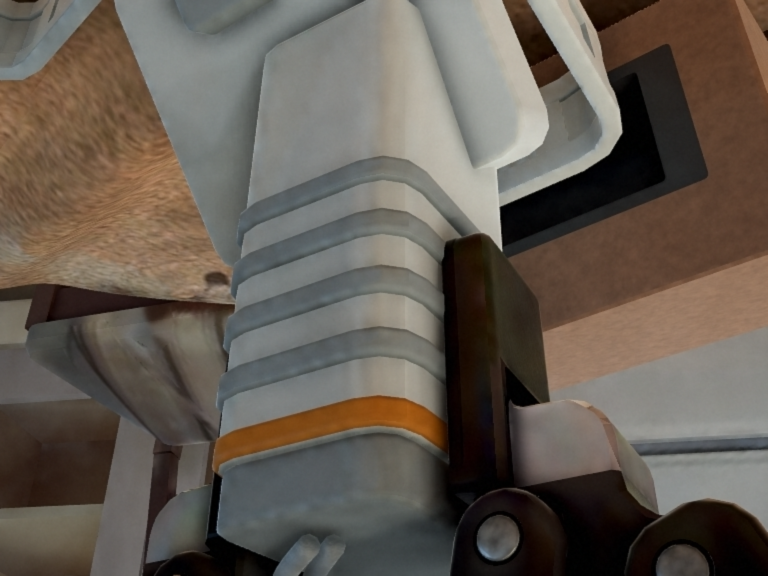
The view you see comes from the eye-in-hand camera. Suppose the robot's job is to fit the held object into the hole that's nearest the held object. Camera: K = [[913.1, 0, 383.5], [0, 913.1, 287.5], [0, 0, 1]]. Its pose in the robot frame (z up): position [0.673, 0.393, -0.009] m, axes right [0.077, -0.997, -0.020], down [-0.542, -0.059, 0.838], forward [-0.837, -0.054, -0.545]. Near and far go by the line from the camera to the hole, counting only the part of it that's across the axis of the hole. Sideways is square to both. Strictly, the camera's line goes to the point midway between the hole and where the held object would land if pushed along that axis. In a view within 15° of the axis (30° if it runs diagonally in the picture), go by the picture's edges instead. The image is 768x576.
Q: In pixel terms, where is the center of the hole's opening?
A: (500, 191)
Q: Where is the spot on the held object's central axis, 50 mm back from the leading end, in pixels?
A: (368, 37)
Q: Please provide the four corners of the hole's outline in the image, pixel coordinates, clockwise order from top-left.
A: (368, 199), (636, 70), (666, 180), (380, 297)
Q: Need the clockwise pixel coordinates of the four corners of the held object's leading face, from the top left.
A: (371, 180), (586, 79), (609, 161), (376, 261)
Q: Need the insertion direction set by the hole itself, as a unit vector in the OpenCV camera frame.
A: [0.60, 0.27, 0.76]
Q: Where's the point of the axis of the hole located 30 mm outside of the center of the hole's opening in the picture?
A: (431, 143)
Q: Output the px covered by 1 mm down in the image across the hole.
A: 4.1
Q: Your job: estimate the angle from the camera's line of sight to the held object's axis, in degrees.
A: 46°
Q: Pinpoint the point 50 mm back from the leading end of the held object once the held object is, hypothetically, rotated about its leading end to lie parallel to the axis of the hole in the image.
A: (351, 82)
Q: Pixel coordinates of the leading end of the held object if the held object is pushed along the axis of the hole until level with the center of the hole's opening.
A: (490, 179)
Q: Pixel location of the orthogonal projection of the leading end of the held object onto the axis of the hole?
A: (489, 183)
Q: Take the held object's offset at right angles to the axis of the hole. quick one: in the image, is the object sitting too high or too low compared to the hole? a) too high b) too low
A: a
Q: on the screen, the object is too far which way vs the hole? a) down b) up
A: b
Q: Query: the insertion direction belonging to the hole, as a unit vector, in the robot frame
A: [-0.73, -0.65, -0.20]
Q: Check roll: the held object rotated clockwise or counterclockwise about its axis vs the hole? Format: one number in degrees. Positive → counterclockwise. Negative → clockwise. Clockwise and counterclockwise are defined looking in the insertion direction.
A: +4
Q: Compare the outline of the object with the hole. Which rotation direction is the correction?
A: Clockwise
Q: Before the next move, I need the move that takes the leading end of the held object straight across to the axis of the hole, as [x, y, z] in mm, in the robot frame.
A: [0.7, -2.1, 4.0]
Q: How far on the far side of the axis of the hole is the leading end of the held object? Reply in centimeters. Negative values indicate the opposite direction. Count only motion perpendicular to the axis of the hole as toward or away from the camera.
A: +0.45
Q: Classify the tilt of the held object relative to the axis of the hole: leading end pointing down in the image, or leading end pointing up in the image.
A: down
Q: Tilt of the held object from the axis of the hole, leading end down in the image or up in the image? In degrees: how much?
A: down, 11°
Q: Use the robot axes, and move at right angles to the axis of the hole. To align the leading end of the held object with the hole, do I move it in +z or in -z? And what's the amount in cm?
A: +z, 0.40 cm
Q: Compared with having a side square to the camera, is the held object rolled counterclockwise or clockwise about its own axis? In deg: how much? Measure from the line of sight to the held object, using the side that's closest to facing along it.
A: clockwise, 22°
